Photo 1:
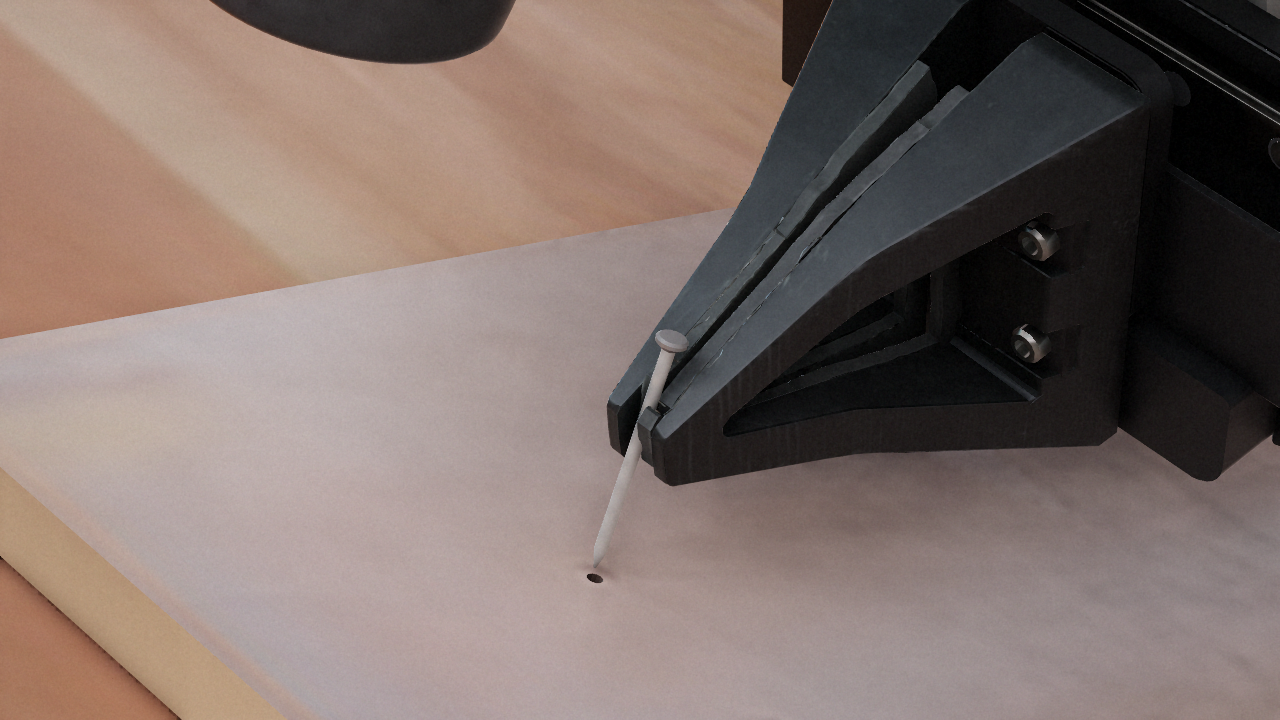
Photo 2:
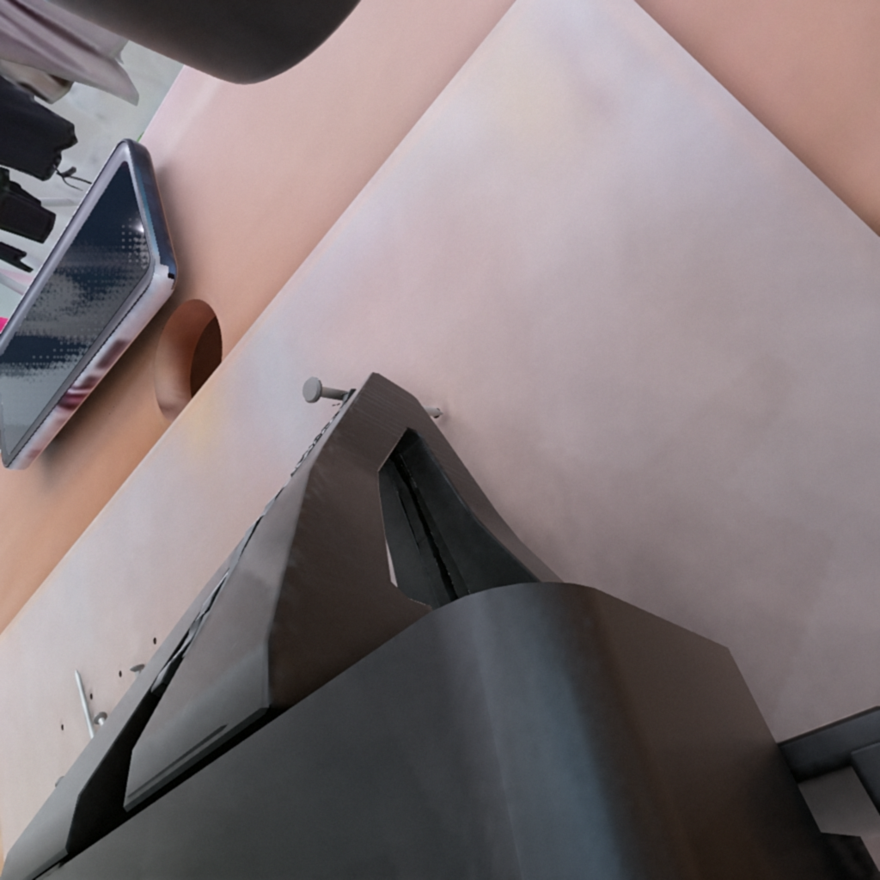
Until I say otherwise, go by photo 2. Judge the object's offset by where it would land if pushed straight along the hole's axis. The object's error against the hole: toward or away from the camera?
Toward
